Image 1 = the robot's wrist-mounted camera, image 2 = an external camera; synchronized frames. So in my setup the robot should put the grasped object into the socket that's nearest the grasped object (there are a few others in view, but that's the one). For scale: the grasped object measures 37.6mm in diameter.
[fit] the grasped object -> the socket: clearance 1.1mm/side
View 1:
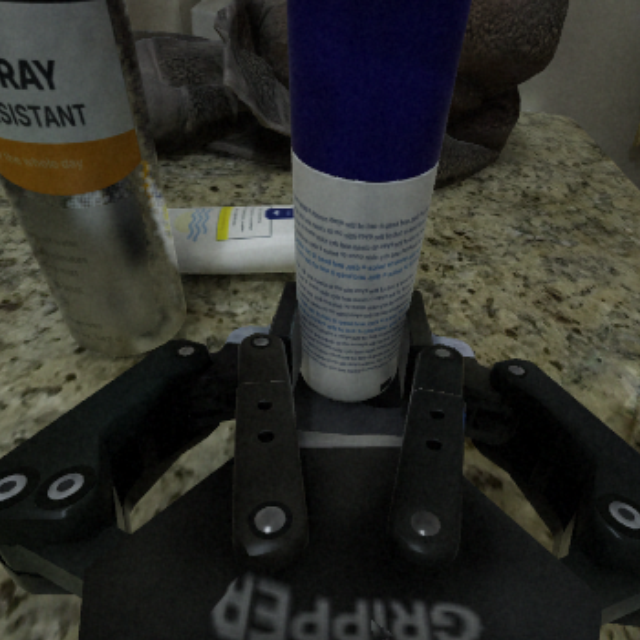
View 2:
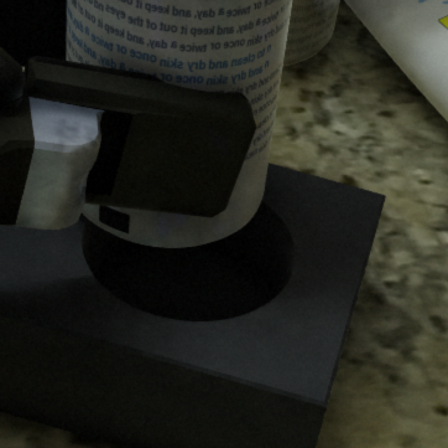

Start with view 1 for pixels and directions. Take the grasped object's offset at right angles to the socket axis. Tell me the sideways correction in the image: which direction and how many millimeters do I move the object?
Right, 12.9 mm

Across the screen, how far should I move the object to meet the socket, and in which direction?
12.9 mm to the right

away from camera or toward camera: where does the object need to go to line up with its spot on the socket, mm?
away from camera, 4.3 mm

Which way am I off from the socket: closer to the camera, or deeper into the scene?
Closer to the camera.

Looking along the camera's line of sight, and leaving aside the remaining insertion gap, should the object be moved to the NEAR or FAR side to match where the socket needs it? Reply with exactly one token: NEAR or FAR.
FAR

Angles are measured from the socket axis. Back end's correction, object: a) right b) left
a

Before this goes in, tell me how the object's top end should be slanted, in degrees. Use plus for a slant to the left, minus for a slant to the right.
-3°
